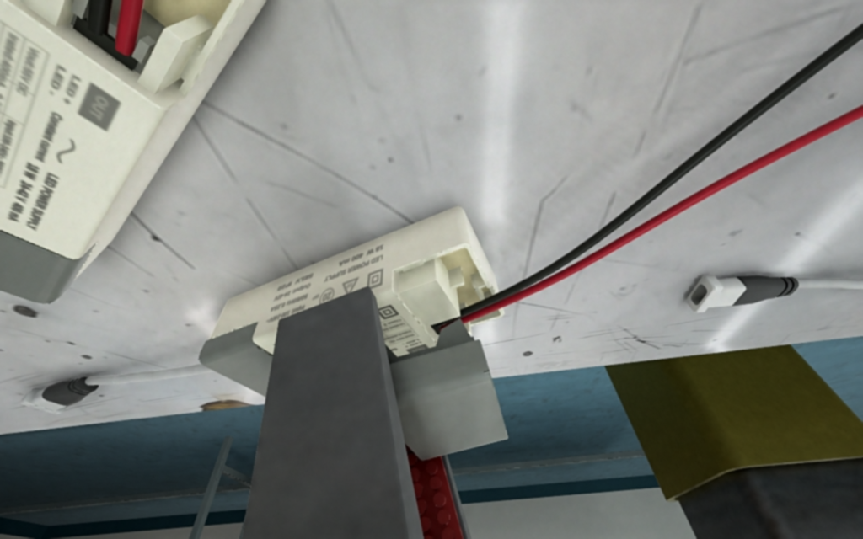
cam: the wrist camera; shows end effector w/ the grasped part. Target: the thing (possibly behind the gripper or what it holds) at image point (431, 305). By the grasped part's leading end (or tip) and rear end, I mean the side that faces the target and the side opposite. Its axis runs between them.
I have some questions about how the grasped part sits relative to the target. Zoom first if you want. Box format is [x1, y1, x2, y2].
[310, 260, 520, 470]
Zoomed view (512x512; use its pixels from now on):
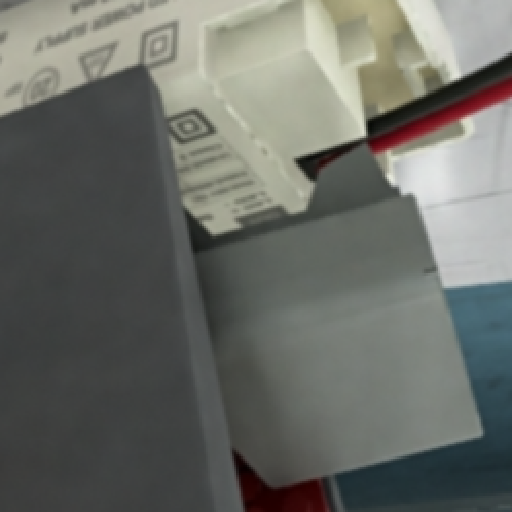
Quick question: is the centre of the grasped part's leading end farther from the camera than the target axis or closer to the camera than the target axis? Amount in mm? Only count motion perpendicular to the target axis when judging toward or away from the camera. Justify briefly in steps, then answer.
Leading end at (303, 255), target at (295, 109)
Gap along the axis ≈ 20.4 mm
Pushed straight on, it lands at (293, 112)
Its miss has a component of 2.7 px farther from the camera
Scale that way ≈ 4.86 px/mm
Offset = 2.7 / 4.86 = 0.6 mm
So: 0.6 mm farther
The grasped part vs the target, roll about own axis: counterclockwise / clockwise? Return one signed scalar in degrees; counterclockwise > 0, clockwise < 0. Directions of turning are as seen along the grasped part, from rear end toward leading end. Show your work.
Across its leading end, its midline runs from (211, 280) to (397, 229)
Matched to the target, that would run from (218, 288) to (392, 220)
So it's rolled about 11° clockwise
So: -11
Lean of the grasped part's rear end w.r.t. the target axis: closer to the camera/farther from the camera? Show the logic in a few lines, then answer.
Leading end at (303, 255)
10 mm back along its center line: (318, 340)
If it were straight, that would be at (309, 342)
The difference has a component of 1.2 px closer to the camera
At about 4.15 px/mm, that's 1.2 / 4.15 = 0.3 mm
Its rear end leans asin(0.3 / 10) = 2° that way, so its leading end points farther from the camera
So: closer
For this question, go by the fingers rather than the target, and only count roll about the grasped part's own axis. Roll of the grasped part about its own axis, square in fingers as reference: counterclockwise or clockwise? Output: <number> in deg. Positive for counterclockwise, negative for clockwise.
0
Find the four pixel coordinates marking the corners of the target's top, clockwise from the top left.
(213, 81), (307, 46), (369, 135), (284, 163)
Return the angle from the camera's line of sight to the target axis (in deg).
51
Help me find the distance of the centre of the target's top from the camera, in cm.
10.7 cm
